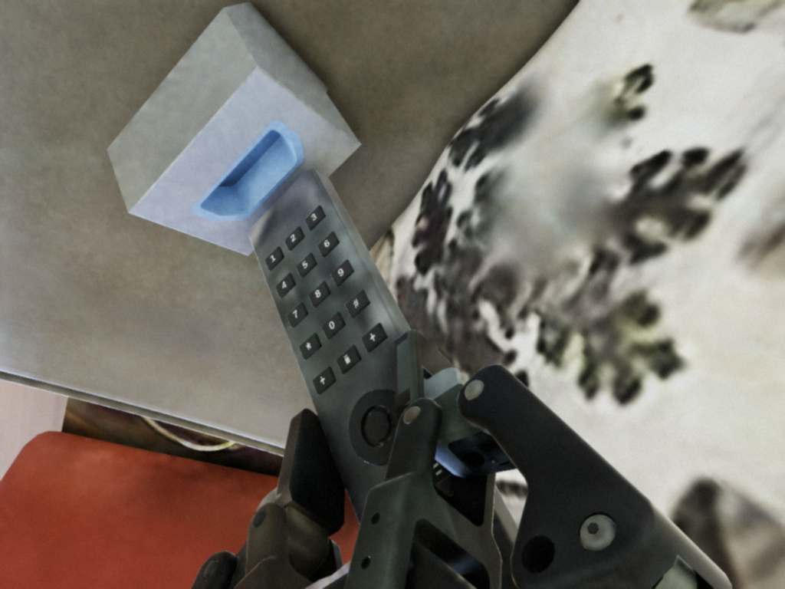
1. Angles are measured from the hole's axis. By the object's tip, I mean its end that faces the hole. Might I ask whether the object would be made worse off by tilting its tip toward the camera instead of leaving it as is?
No

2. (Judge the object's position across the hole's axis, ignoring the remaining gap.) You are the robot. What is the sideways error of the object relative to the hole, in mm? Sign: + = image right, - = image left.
+9.2 mm

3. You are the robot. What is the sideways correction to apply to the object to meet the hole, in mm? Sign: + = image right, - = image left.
-9.2 mm

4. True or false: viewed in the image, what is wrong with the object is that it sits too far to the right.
True

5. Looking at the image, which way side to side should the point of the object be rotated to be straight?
Left

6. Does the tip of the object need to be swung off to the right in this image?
No.

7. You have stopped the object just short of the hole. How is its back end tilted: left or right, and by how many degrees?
Left, 2.1°

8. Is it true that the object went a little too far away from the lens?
Yes
